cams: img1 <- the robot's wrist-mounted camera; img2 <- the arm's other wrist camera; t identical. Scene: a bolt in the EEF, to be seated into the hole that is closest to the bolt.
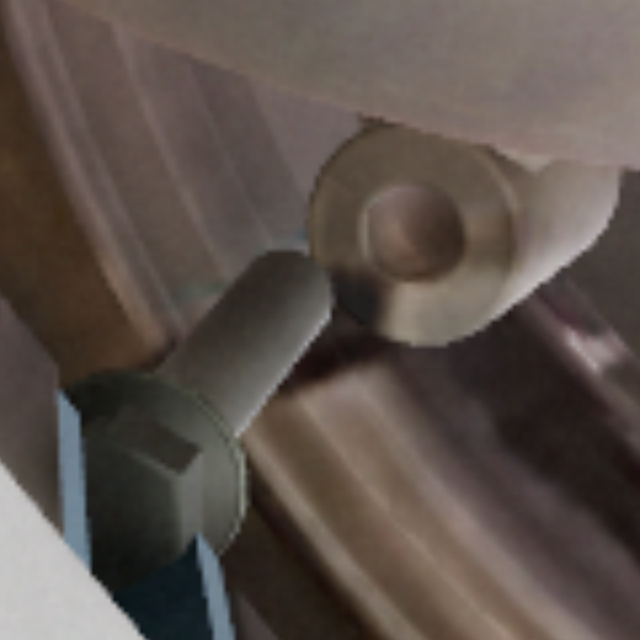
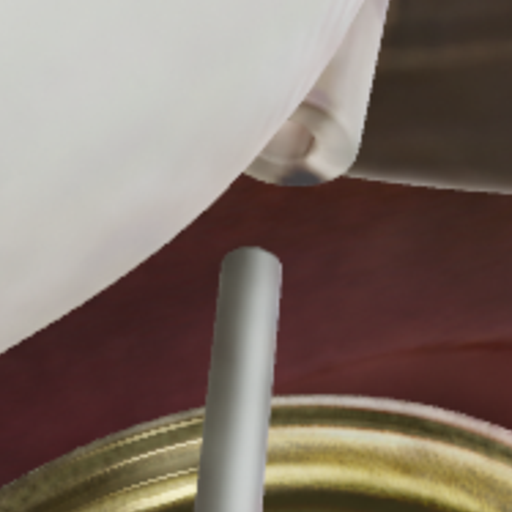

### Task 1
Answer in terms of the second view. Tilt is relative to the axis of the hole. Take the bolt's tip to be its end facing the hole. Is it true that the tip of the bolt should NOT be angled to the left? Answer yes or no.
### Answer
yes

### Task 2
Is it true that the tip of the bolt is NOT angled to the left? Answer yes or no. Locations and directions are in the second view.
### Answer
no

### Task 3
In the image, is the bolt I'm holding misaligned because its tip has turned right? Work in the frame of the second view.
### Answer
No

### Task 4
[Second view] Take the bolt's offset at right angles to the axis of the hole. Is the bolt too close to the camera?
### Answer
No.

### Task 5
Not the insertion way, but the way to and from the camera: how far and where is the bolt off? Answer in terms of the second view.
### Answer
5 mm too far from the camera

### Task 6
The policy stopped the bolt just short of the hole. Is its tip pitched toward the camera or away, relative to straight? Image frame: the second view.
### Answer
Its tip is pitched away from the camera.

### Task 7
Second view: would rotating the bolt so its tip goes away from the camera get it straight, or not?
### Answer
no
